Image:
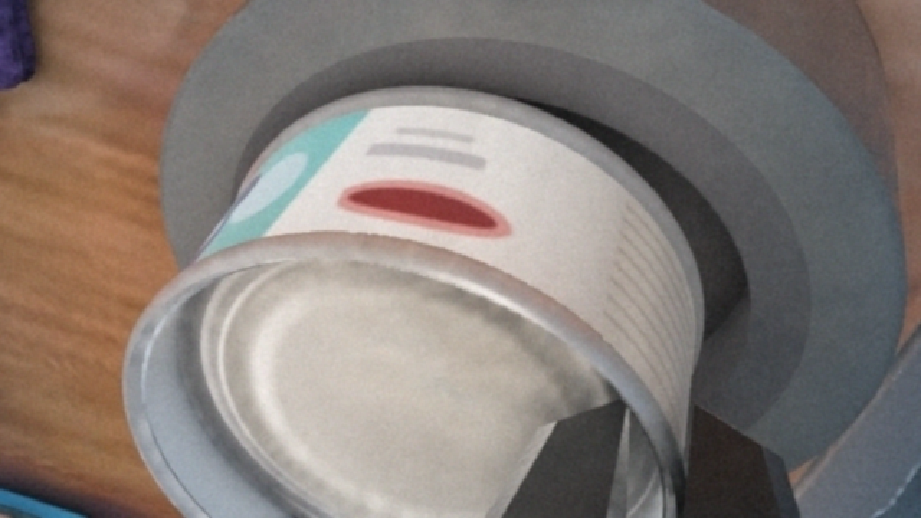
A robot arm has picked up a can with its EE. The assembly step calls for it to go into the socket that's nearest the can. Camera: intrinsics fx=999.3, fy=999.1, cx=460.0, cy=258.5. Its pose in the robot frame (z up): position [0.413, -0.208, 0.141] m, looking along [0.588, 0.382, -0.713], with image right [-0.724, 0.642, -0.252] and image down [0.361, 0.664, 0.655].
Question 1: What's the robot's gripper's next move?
Swing the can's tail end 4 degrees further from the camera, pivoting on its leading end. Move the can 6 mm to the right and 2 mm further from the camera. Then guide it straight in.

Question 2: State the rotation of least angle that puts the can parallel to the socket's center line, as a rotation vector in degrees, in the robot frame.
[-2, 3, 0]

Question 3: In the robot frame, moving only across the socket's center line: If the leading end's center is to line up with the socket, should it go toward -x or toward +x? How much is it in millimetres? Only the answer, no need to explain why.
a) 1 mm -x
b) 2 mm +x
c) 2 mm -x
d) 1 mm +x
c

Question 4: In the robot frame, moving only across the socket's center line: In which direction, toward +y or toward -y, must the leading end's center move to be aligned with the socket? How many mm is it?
+y, 6 mm

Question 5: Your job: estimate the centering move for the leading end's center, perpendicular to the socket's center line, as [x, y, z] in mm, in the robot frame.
[-2.2, 5.6, 0.0]

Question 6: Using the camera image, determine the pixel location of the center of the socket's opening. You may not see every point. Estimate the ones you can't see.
(502, 298)

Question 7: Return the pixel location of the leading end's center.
(459, 296)

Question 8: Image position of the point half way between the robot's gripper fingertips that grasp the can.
(657, 482)

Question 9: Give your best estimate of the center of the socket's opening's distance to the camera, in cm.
14.2 cm

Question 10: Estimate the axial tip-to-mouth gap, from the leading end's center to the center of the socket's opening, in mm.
4 mm

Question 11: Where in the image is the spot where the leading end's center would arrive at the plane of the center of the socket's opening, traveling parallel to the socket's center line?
(466, 277)

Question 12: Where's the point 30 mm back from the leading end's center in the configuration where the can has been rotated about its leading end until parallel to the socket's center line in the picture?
(394, 471)
